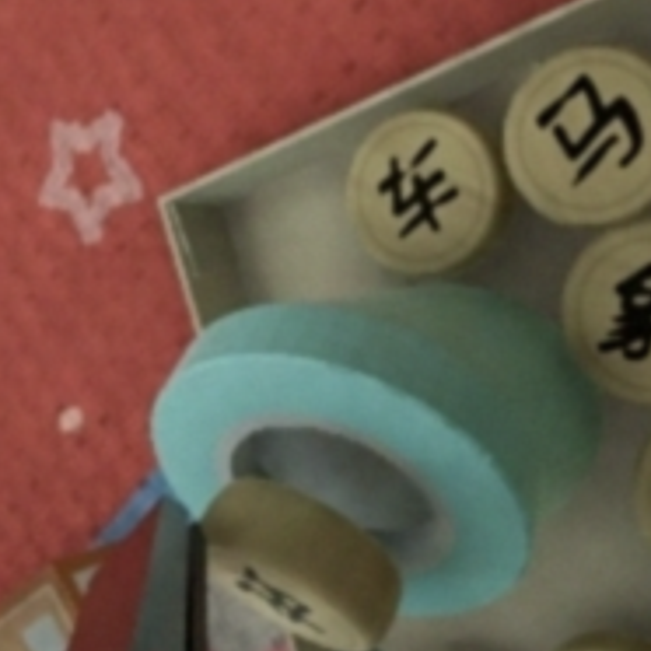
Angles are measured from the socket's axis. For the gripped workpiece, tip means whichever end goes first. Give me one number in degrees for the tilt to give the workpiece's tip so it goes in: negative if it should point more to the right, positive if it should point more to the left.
+6°
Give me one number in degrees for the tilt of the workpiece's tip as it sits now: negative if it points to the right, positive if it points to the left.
-6°
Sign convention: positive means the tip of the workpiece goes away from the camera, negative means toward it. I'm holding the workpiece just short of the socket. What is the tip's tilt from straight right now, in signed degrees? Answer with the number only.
-14
